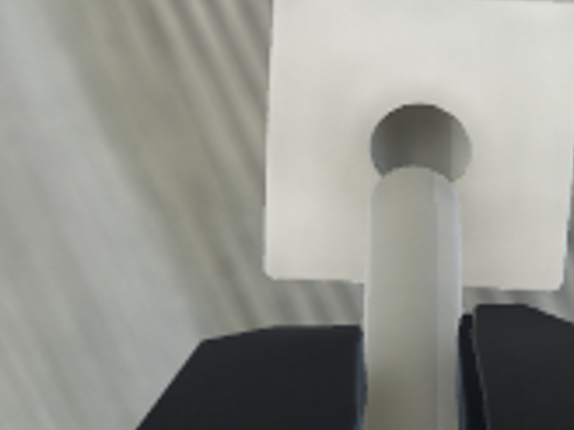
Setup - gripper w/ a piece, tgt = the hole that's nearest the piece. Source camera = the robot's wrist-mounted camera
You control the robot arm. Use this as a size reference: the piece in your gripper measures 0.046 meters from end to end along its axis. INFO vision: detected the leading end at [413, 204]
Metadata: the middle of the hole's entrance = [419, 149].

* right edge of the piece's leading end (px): [459, 203]
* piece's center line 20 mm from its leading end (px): [413, 312]
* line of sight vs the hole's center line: 26°
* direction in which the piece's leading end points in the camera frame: [0.05, -0.49, 0.87]
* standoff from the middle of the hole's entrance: 2.1 mm
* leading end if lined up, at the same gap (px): [420, 159]
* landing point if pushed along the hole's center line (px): [413, 194]
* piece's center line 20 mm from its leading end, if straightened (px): [415, 309]
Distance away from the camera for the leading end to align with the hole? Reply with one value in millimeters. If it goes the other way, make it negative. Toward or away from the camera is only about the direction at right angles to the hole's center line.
-4.7
